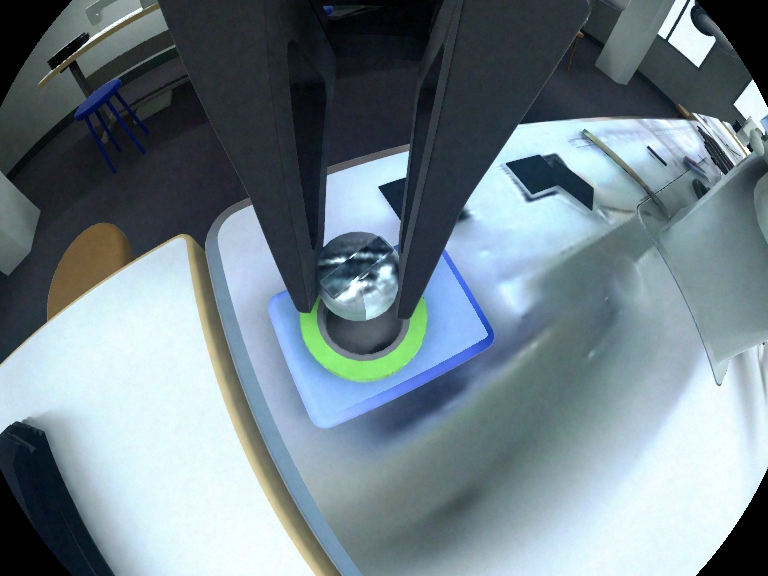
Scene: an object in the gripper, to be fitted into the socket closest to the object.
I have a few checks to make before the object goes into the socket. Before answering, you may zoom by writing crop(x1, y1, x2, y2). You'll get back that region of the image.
crop(270, 200, 510, 440)
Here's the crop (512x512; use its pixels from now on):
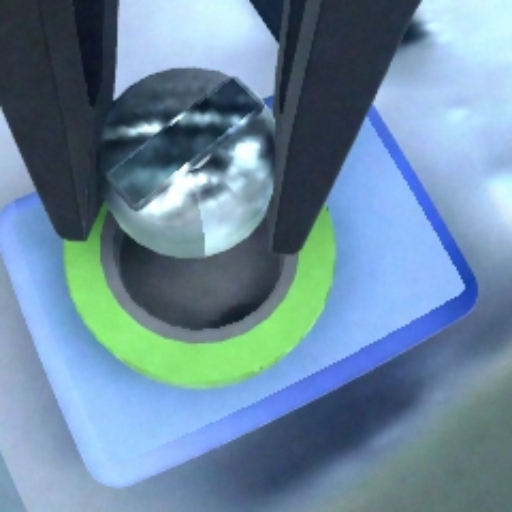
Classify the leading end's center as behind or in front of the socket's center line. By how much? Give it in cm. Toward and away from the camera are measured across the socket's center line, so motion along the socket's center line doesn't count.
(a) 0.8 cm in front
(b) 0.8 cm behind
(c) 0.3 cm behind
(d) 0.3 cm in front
b
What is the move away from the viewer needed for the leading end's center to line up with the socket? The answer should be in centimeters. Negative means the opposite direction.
-0.8
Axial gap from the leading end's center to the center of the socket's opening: 0.5 cm
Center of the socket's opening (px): [199, 243]
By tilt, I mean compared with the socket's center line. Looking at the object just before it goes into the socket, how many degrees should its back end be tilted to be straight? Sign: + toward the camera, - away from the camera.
-3°
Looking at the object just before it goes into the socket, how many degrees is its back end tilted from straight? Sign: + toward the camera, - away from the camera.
+3°
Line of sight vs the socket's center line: 17°
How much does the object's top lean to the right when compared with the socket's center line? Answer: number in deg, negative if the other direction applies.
-1
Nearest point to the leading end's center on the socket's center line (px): [199, 233]
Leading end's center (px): [189, 175]
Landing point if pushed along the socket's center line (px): [190, 188]
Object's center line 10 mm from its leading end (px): [186, 146]
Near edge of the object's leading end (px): [192, 260]
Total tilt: 3°
